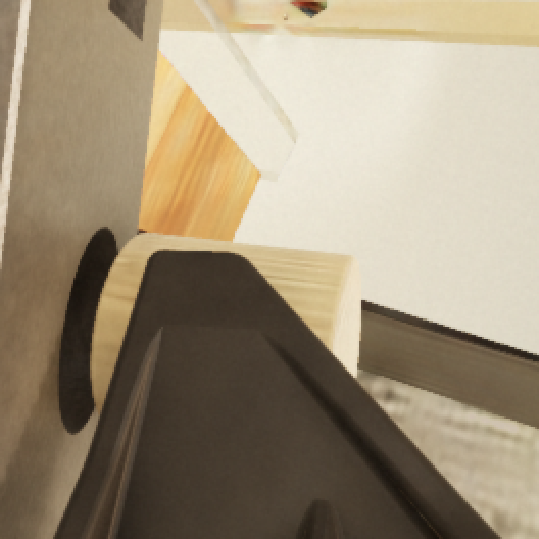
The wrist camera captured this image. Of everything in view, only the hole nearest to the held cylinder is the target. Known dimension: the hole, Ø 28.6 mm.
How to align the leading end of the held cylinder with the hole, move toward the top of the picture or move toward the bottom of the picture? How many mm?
0.6 mm down

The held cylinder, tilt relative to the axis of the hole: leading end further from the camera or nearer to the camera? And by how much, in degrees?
10° further

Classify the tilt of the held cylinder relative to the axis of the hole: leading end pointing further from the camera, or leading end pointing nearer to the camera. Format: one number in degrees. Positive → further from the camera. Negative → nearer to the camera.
10

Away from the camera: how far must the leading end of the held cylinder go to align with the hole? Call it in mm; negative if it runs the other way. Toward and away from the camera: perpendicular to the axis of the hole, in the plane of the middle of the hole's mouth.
-1.9

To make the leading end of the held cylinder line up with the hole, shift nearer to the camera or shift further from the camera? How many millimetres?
1.9 mm nearer

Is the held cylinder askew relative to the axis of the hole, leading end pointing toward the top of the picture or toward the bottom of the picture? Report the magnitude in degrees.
1° up

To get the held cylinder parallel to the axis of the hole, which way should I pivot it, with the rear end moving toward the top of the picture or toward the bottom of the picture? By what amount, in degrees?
1° up

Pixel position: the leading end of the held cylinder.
[133, 330]

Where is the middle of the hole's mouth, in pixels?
[92, 328]

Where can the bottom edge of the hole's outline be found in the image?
[75, 434]

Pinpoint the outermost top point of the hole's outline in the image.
[108, 228]

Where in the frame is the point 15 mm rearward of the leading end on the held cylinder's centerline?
[235, 347]

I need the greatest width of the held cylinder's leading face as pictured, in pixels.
202

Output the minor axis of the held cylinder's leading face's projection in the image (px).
74

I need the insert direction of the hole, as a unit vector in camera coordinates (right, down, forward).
[-0.97, -0.11, 0.19]

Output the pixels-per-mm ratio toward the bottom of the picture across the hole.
7.3

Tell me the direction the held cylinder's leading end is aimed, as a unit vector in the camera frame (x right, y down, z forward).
[-0.93, -0.08, 0.36]

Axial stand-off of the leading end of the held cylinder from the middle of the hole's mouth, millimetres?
5.4 mm

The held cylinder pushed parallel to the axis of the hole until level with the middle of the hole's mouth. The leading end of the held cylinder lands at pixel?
[96, 325]

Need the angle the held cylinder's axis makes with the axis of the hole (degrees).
10
